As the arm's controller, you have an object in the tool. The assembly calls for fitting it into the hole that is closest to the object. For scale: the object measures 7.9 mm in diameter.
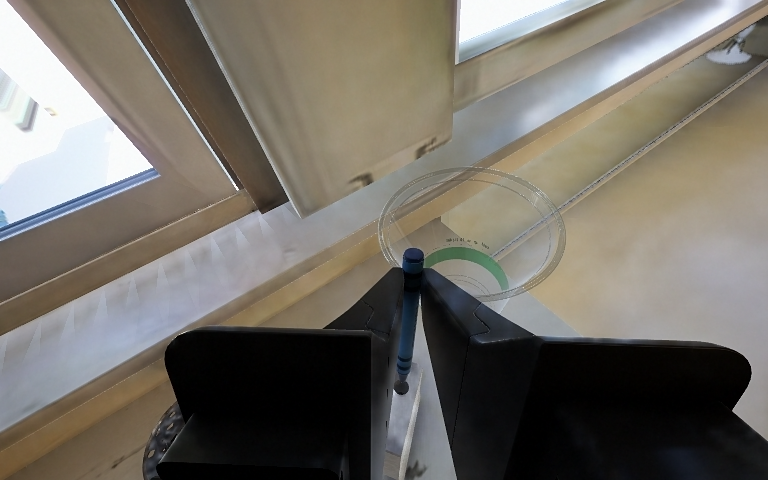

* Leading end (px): [402, 379]
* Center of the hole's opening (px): [401, 387]
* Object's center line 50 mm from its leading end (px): [408, 317]
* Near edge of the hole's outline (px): [400, 394]
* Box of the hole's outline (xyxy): [393, 379, 409, 394]
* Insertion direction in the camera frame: [-0.01, 0.83, 0.55]
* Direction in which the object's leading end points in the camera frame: [-0.01, 0.82, 0.57]
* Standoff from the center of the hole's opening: 11.6 mm
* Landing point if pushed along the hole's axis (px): [401, 391]
